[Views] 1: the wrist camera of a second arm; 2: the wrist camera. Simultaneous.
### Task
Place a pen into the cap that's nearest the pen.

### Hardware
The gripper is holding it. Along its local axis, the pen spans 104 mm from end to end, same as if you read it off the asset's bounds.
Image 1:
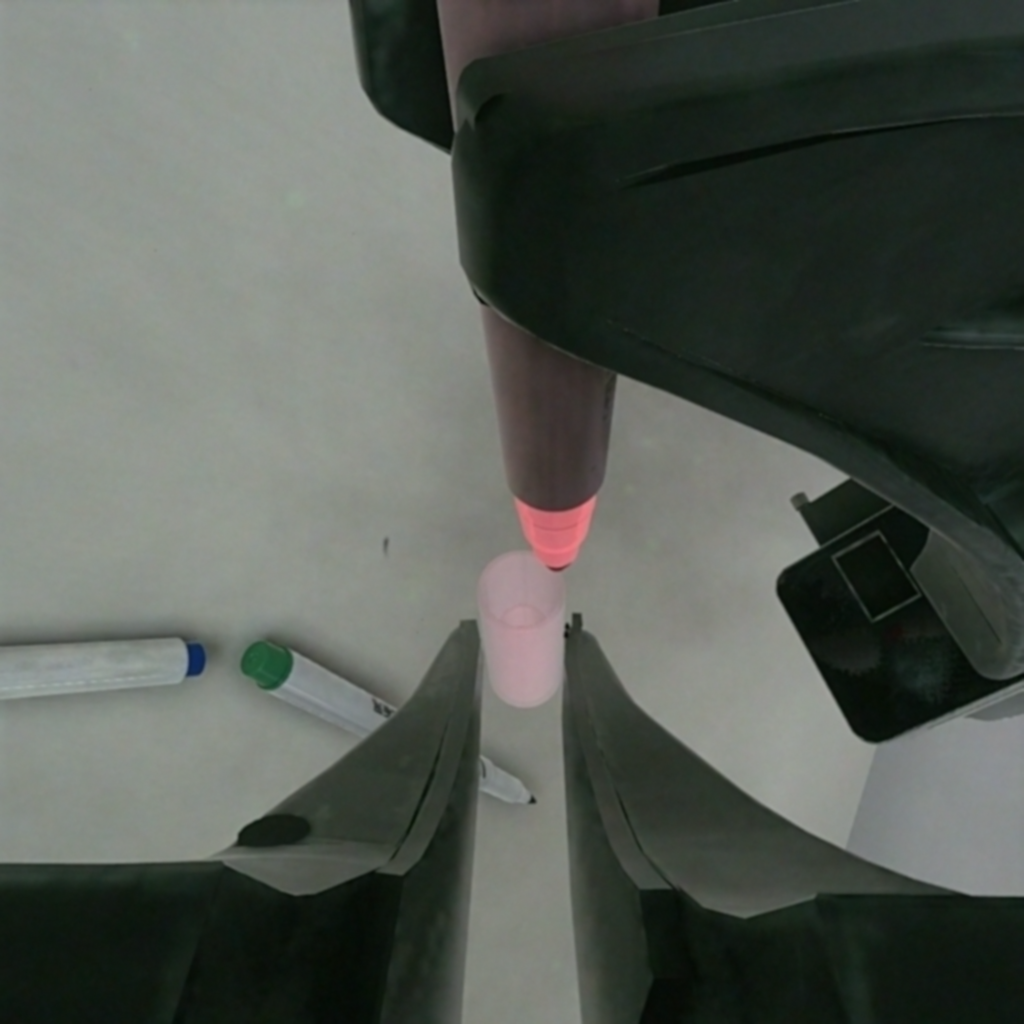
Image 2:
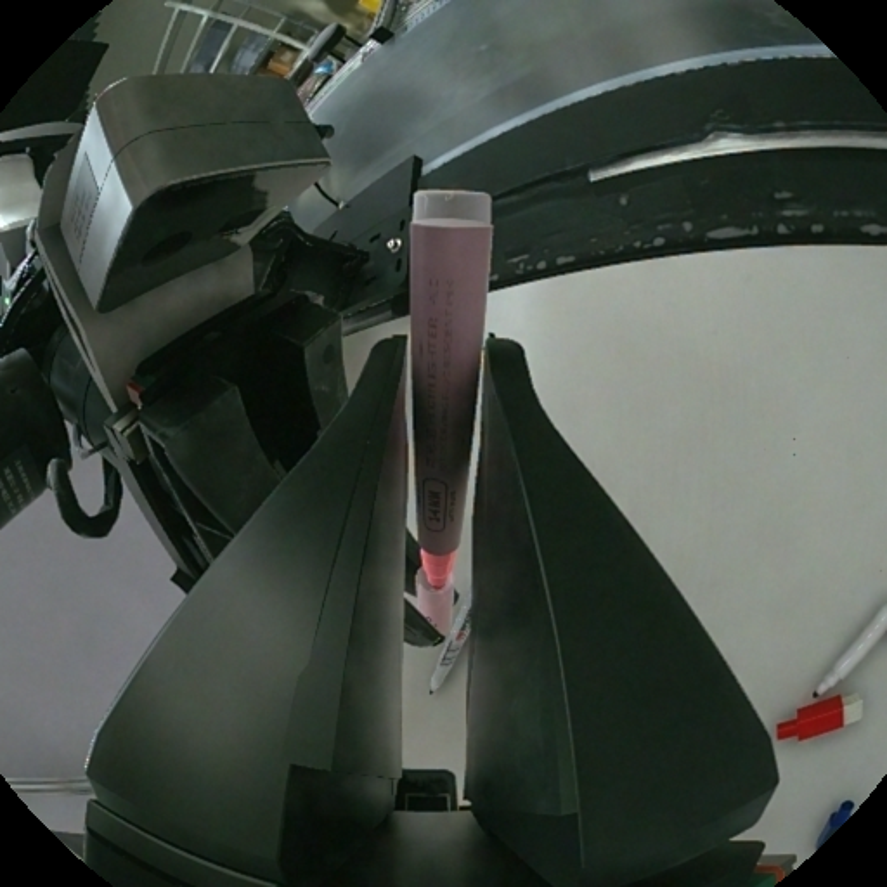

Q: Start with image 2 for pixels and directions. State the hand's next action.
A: Move the pen 6 mm away from the viewer. Then push it straight in.
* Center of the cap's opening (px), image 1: (521, 589)
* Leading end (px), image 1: (558, 565)
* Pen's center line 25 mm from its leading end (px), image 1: (557, 474)
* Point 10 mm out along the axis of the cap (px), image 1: (519, 560)
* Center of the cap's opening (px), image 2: (435, 577)
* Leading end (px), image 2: (436, 588)
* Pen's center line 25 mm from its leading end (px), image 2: (438, 542)
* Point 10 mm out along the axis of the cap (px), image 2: (435, 562)
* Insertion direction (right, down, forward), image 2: [-0.02, 0.76, 0.65]
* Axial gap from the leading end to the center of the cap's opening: 3 mm
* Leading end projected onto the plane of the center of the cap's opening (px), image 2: (436, 592)
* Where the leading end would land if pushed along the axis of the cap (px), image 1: (557, 575)
